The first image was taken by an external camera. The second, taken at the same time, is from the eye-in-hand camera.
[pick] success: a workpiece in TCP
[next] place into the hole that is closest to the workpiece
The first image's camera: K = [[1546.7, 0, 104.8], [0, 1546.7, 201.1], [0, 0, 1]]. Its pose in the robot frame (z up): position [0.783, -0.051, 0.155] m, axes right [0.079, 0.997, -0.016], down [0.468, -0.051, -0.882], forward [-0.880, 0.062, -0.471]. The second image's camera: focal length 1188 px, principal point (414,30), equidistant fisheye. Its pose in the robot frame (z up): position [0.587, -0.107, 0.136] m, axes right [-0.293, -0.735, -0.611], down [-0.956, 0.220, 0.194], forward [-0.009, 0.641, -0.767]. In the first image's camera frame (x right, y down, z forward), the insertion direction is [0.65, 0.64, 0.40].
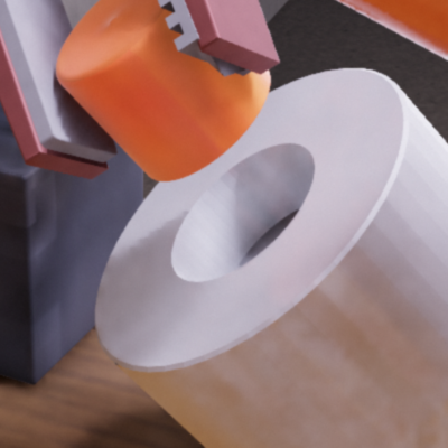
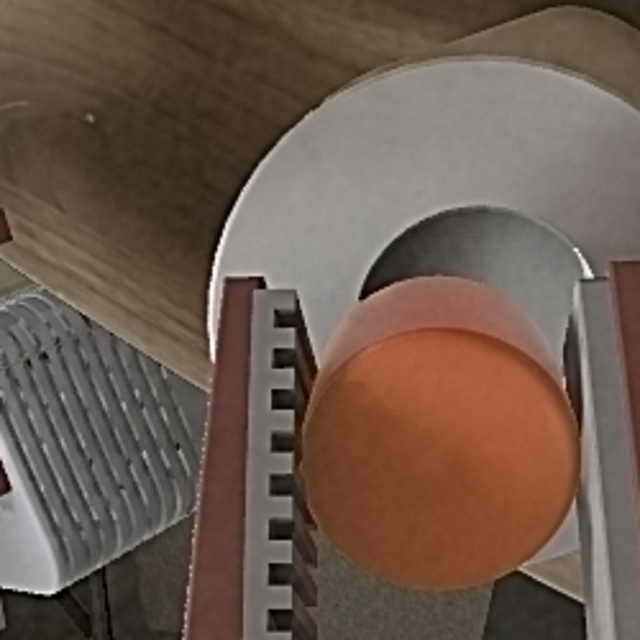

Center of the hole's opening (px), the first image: (241,211)
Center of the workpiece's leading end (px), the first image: (206,120)
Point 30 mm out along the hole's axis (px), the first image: (130,96)
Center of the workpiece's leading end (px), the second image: (437,393)
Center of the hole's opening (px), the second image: (479,328)
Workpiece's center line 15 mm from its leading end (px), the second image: (439,435)
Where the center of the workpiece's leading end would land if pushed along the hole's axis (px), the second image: (435,351)
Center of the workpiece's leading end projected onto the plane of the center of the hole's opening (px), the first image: (267,186)

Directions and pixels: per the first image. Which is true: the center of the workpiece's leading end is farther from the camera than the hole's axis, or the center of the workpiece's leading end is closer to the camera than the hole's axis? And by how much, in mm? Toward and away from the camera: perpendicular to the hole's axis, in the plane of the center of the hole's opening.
0 mm

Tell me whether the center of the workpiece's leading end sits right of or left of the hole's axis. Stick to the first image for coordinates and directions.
Right

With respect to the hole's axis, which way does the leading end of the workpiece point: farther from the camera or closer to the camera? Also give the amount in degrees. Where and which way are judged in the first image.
1° farther

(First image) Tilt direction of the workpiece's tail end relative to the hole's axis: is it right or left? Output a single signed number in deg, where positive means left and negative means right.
0

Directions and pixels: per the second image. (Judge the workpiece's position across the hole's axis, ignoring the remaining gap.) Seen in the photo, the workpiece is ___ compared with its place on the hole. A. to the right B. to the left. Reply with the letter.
B

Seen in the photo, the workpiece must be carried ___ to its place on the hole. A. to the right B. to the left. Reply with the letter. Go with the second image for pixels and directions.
A

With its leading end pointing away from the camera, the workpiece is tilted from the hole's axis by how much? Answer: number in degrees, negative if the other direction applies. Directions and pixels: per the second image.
1
